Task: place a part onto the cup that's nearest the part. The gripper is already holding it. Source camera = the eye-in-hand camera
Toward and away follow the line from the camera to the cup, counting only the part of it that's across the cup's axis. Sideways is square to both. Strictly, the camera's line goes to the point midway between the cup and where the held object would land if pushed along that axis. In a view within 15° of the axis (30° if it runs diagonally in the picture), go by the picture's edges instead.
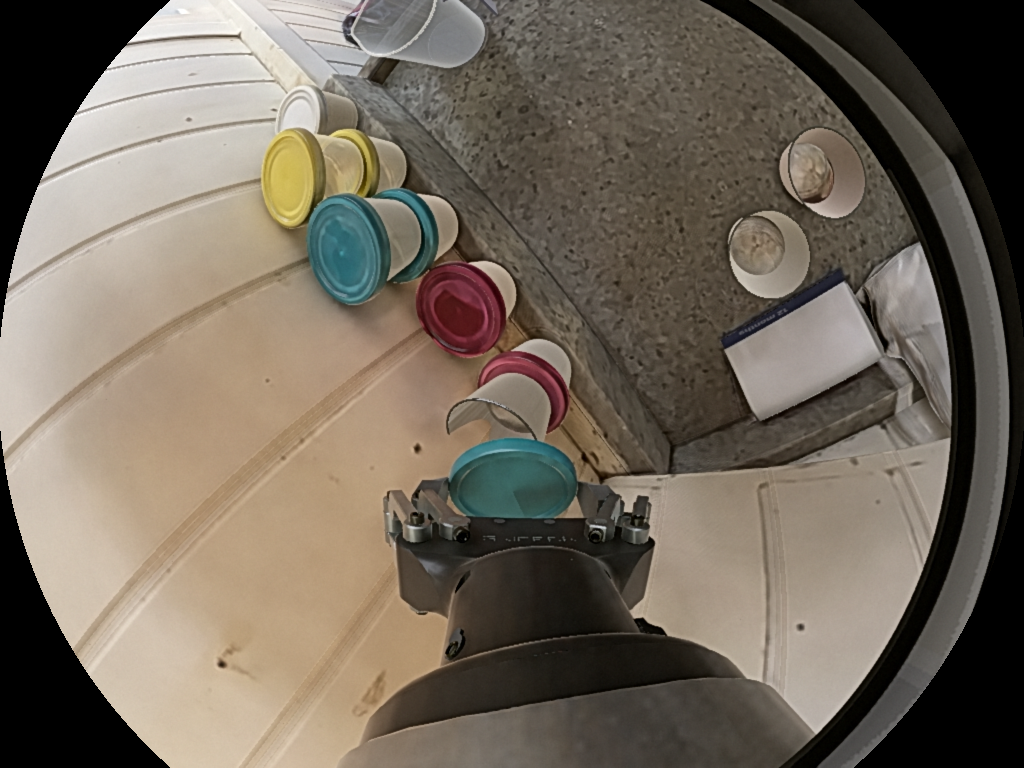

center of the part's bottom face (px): (512, 483)
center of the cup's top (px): (490, 443)
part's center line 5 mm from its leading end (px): (512, 489)
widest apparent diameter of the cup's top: 105 px
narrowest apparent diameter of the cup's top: 68 px
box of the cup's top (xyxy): [445, 399, 540, 480]
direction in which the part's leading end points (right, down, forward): [-0.02, -0.57, 0.82]
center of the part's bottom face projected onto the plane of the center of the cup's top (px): (530, 450)
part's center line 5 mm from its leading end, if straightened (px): (509, 489)

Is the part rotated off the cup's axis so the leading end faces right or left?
left

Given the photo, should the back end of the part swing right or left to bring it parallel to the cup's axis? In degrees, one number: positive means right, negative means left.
-23

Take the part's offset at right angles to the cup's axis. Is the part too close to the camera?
Yes.
